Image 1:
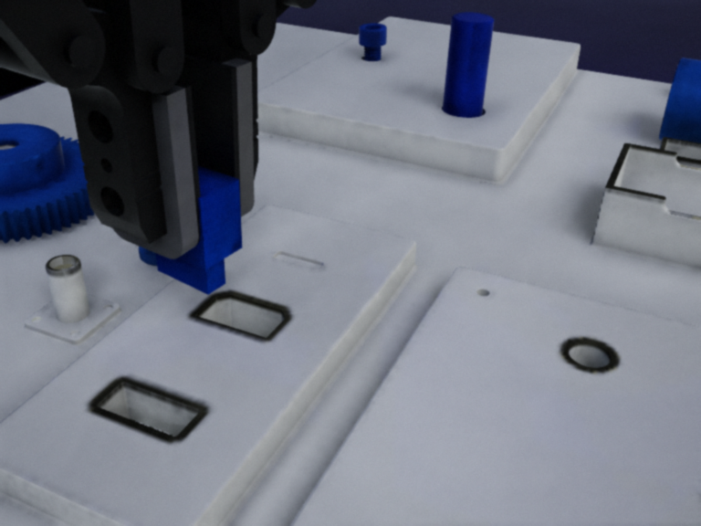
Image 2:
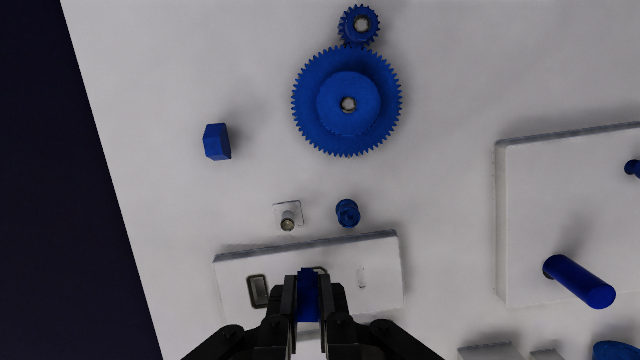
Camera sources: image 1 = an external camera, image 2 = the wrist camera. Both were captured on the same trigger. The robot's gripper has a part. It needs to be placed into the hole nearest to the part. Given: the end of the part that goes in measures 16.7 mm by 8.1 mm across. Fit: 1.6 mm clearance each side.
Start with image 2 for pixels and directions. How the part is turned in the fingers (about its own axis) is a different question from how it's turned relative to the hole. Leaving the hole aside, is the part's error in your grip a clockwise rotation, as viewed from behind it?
Yes
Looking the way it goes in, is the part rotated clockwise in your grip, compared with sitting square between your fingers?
Yes
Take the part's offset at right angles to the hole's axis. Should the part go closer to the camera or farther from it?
Farther
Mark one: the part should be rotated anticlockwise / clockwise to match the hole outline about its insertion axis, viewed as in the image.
anticlockwise
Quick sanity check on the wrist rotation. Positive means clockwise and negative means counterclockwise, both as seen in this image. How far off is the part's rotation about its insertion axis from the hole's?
10°
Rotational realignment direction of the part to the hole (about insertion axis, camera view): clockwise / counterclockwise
counterclockwise
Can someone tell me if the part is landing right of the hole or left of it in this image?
It's landing left of it.
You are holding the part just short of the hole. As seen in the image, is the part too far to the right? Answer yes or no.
No
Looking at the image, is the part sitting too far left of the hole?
Yes
